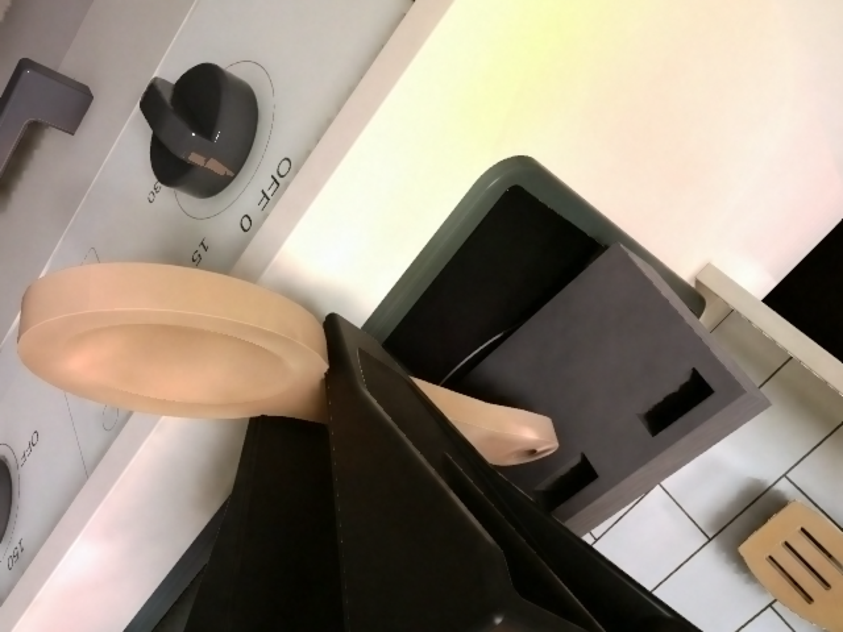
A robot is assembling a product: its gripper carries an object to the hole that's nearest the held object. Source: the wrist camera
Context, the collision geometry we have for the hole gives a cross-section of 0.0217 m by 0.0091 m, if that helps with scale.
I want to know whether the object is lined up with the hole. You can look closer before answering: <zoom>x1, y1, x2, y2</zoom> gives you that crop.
<zoom>420, 310, 670, 560</zoom>
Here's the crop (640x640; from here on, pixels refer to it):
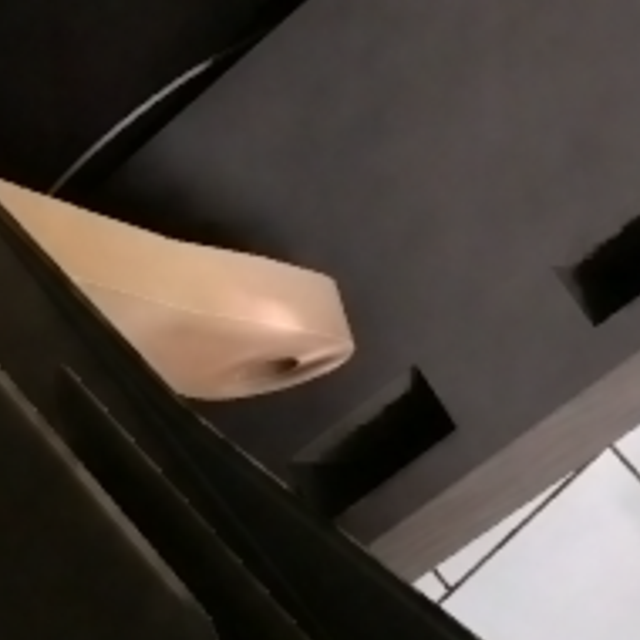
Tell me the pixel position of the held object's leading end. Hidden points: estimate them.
(299, 348)
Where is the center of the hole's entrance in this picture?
(368, 445)
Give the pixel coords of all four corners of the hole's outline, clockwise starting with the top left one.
(284, 462), (415, 363), (457, 428), (322, 527)
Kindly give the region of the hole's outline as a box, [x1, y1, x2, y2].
[284, 363, 457, 527]
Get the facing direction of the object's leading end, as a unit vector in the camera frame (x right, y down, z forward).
[0.60, 0.28, 0.75]
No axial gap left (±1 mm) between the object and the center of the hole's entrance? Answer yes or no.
No
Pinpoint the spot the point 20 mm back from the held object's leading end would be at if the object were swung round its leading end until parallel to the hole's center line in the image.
(213, 339)
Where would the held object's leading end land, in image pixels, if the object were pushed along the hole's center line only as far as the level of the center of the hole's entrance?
(331, 352)
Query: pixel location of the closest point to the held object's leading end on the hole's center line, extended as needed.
(336, 445)
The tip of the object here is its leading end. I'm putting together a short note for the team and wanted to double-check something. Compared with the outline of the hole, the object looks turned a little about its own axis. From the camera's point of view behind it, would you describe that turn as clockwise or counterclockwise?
Clockwise
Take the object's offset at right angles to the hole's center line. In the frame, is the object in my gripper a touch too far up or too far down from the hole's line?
up
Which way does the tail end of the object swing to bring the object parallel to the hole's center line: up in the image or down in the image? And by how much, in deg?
5° down
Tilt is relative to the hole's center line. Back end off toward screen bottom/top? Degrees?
Toward screen top, 5°
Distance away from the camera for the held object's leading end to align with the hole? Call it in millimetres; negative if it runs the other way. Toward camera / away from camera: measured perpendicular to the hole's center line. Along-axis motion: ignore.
-5.2
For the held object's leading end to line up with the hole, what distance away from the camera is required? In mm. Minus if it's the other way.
-5.2
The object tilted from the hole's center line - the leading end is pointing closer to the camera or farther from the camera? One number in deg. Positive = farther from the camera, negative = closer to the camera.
+1
